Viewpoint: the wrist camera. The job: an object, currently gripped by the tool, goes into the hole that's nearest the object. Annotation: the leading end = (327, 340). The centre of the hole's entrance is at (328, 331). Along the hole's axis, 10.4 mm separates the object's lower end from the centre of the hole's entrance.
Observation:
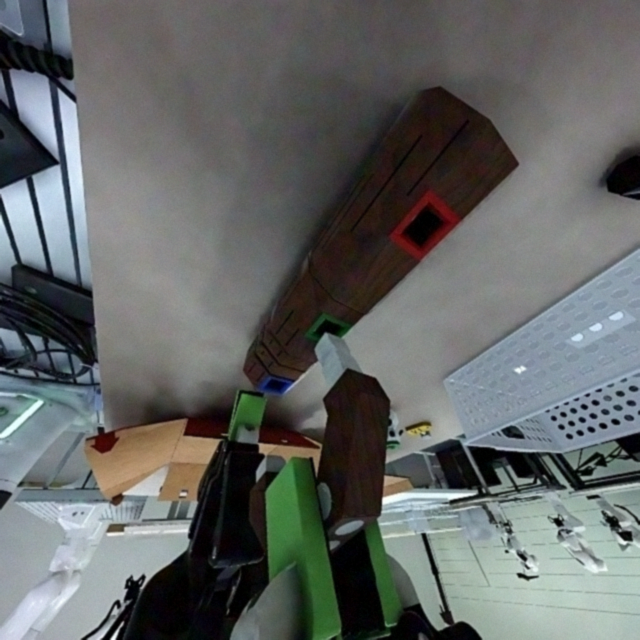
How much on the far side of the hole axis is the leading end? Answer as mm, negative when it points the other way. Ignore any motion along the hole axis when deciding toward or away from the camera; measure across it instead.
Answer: -4

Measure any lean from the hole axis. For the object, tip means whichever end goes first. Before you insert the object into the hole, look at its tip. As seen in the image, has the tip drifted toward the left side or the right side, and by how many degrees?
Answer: The left side, 11 degrees

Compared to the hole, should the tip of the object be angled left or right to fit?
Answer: Right.

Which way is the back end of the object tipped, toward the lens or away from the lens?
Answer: Toward the lens

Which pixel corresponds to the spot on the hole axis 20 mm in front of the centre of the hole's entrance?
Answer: (332, 359)

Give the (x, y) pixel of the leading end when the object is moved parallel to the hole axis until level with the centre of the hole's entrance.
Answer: (325, 327)
